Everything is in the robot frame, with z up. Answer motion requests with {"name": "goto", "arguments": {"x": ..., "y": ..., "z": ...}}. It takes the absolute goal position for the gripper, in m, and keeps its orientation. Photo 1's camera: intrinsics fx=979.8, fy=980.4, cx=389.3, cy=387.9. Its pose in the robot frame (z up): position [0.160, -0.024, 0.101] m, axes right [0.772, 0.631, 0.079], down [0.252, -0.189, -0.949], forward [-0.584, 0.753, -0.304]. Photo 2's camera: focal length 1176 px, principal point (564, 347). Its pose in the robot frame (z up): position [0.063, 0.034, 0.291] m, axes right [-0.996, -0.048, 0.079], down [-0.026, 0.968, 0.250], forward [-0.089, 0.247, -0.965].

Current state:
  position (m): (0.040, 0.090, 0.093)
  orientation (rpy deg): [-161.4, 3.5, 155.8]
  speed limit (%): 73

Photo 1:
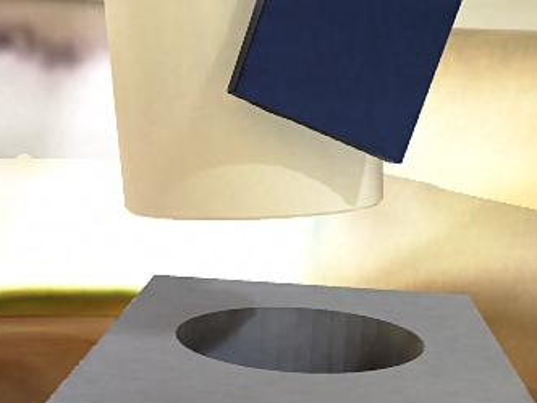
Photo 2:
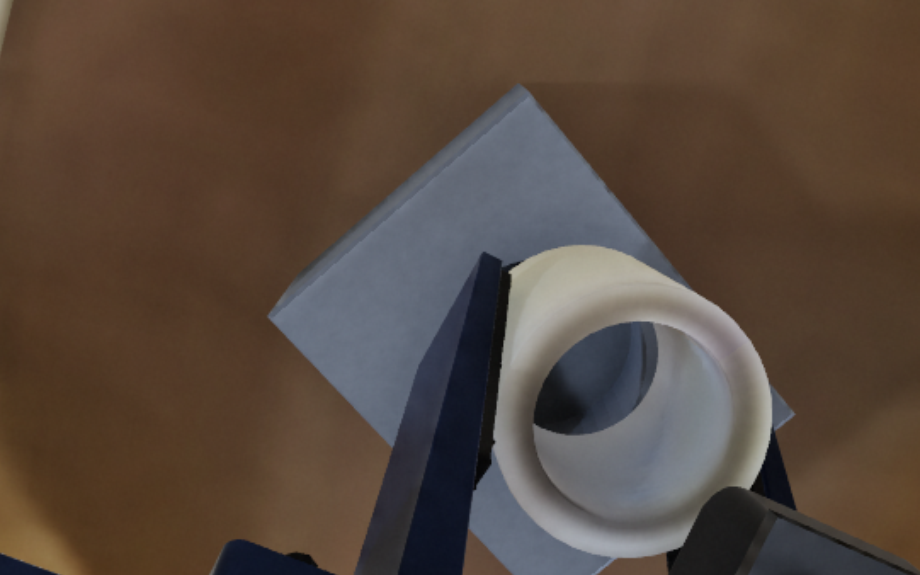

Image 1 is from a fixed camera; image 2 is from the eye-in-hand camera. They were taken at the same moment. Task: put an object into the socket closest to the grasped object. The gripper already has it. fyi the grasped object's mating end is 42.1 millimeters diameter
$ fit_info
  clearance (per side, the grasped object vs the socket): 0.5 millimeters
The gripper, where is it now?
(0.040, 0.090, 0.093)

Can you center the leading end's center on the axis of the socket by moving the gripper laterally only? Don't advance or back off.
{"name": "goto", "arguments": {"x": 0.045, "y": 0.097, "z": 0.093}}

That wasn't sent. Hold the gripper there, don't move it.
{"name": "goto", "arguments": {"x": 0.040, "y": 0.090, "z": 0.093}}
